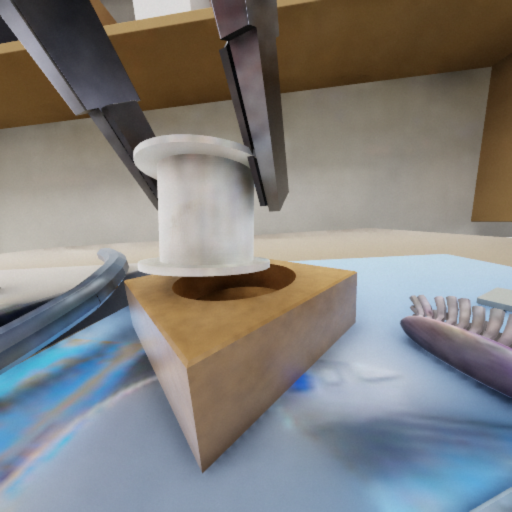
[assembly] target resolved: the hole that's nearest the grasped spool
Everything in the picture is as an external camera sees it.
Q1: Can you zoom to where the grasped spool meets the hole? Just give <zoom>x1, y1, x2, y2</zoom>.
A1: <zoom>60, 80, 370, 390</zoom>
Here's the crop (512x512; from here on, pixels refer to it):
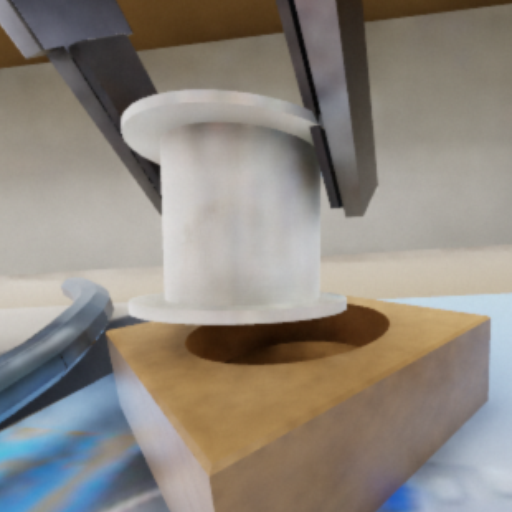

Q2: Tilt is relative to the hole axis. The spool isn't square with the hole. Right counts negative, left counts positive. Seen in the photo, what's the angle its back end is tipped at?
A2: -5°

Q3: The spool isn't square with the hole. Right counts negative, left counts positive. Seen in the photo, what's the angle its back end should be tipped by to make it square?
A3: 5°

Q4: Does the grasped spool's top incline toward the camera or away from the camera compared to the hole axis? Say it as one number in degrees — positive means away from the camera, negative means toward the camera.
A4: 5

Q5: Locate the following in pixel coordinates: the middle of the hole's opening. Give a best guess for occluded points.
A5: [290, 324]

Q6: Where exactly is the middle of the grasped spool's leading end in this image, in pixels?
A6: [246, 305]

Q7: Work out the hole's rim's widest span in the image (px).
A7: 206 px

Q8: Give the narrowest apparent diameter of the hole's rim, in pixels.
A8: 59 px

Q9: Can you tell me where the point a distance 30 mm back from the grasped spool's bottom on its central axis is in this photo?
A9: [245, 182]

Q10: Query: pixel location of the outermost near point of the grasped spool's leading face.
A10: [239, 324]

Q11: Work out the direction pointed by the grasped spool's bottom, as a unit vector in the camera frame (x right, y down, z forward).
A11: [-0.01, 1.00, 0.08]

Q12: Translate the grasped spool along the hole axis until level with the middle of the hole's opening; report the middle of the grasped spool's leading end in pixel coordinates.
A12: [249, 329]

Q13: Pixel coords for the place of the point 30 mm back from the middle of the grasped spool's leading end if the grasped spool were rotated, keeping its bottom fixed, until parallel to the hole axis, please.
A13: [232, 179]
